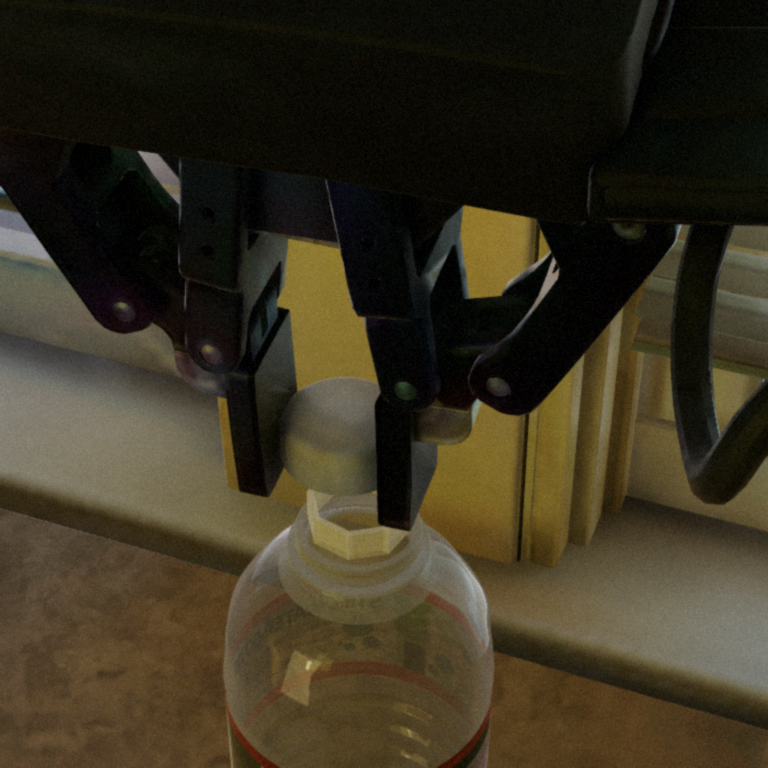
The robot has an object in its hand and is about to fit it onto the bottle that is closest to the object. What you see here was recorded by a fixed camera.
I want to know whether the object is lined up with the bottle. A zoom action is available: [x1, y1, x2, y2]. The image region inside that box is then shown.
[210, 340, 440, 570]
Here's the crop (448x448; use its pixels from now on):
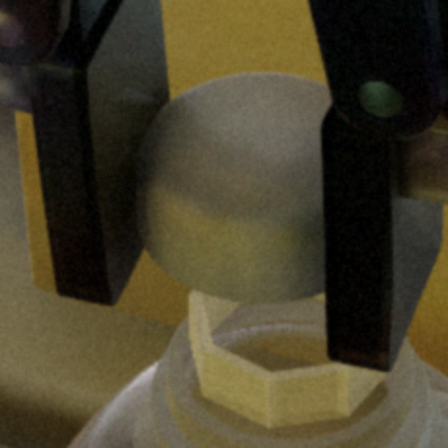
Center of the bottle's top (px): (289, 308)
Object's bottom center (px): (263, 218)
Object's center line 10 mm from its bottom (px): (263, 150)
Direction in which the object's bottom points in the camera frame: [-0.01, 0.77, 0.64]
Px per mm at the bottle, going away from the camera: 6.3
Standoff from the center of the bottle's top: 5.7 mm
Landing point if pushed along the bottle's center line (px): (263, 255)
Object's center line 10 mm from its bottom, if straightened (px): (262, 151)
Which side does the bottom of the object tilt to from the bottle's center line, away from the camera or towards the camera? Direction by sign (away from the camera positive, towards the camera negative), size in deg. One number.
0
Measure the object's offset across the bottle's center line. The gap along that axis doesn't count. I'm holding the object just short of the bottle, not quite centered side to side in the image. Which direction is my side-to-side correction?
Rightward.
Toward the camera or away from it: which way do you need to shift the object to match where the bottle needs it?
Toward
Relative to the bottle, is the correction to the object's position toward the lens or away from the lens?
Toward the lens
